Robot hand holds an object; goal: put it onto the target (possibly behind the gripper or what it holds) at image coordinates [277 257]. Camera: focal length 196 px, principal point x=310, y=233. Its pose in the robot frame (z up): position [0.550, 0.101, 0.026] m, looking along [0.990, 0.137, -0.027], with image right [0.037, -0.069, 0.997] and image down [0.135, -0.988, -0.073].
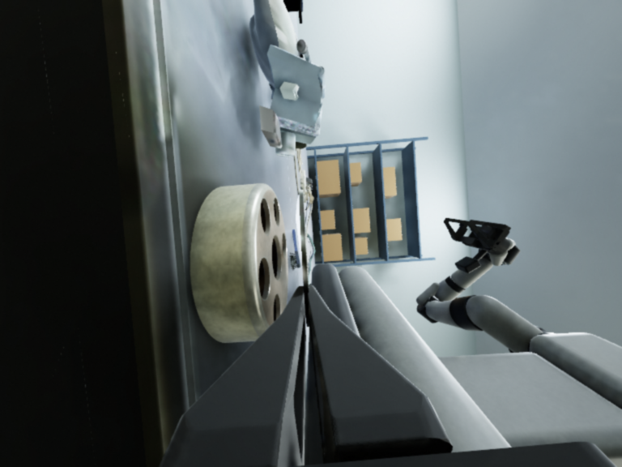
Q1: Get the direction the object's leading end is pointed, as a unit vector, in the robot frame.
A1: [-0.05, 0.01, -1.00]

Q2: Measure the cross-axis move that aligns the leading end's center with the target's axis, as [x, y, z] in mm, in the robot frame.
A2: [0.6, 0.1, 0.0]

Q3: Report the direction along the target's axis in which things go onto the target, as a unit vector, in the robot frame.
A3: [0.00, 0.00, -1.00]

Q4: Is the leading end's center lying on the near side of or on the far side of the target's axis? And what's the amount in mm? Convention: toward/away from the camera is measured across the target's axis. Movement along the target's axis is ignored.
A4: Hard to tell from this view: probably between 5.0 mm to the near side and 10.0 mm to the far side. A closer look or another angle would help.

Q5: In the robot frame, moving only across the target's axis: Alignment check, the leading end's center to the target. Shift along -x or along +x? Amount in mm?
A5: Unclear from this view: probably between 2.0 mm -x and 13.0 mm +x. I'd look again from closer, or from another side.

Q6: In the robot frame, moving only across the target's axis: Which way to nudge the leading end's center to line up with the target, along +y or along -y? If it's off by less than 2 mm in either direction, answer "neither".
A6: neither

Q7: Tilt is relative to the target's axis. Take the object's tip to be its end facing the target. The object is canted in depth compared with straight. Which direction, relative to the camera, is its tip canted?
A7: Toward the camera

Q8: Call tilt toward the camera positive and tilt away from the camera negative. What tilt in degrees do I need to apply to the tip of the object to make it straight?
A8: -3°

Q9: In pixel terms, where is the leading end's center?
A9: x=303, y=255

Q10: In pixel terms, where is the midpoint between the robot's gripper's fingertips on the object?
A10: x=306, y=294

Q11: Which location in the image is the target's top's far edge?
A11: x=288, y=256

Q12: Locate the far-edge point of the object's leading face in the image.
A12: x=304, y=255

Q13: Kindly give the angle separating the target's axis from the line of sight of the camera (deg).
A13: 78 degrees

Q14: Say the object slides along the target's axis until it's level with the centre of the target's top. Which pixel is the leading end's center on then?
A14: x=277, y=257
